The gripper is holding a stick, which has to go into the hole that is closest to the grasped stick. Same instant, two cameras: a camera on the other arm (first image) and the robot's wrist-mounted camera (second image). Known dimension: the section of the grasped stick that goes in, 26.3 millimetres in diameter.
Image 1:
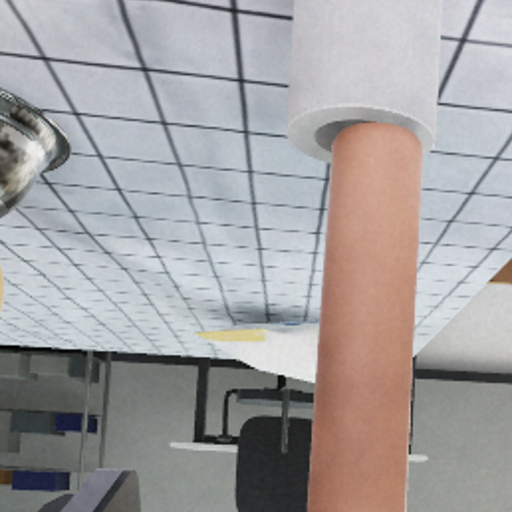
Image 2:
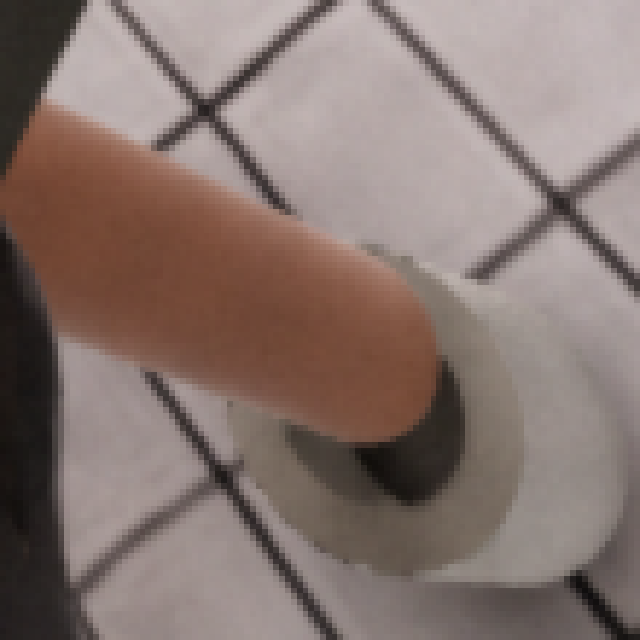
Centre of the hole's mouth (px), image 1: (360, 140)
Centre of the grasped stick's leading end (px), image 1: (378, 143)
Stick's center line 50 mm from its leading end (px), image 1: (369, 312)
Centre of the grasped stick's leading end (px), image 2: (353, 346)
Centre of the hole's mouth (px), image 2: (365, 401)
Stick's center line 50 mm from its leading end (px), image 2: (191, 274)
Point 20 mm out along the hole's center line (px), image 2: (315, 390)
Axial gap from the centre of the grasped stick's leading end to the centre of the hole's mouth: 3 mm
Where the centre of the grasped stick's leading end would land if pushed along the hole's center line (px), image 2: (360, 347)
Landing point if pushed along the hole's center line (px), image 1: (378, 134)

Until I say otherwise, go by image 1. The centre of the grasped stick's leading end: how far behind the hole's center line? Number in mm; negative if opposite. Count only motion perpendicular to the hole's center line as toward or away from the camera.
-5

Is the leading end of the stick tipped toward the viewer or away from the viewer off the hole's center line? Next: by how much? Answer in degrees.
Away, 6°

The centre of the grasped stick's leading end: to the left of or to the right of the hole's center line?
Right

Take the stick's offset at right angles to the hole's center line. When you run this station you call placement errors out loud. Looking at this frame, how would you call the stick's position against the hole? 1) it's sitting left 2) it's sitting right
2
